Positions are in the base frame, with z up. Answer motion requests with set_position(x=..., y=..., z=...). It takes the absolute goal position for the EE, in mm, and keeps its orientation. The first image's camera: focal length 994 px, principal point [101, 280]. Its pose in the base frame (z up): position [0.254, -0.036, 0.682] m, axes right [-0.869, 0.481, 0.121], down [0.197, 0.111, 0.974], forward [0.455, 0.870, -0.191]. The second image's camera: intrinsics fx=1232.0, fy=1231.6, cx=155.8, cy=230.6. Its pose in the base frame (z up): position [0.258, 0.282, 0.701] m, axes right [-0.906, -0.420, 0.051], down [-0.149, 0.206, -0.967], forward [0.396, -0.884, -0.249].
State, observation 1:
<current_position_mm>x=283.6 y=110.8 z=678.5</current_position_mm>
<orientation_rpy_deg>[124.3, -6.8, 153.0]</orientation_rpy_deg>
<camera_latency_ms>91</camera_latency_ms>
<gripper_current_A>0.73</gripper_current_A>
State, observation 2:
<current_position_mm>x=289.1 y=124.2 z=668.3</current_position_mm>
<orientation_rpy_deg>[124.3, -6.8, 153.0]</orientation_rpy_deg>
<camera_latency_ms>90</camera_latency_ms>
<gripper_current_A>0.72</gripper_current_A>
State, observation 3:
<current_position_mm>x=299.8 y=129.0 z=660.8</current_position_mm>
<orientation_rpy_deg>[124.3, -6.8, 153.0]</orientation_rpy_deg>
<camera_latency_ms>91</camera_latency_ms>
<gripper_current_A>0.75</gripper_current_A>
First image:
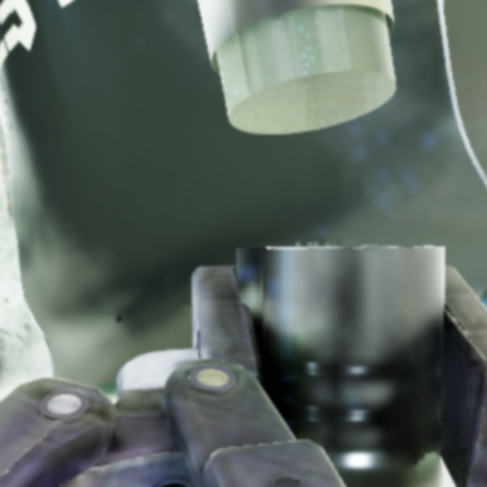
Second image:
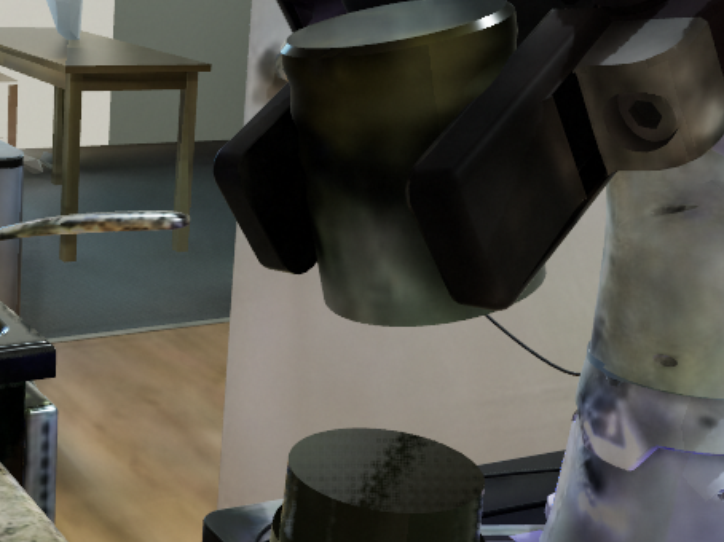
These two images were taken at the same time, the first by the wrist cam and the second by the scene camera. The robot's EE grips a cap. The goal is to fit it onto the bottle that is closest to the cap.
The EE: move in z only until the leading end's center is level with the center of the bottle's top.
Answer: set_position(x=299.8, y=129.0, z=634.9)
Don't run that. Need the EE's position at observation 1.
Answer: x=283.6 y=110.8 z=678.5
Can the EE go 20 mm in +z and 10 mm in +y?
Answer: set_position(x=299.8, y=139.0, z=680.8)
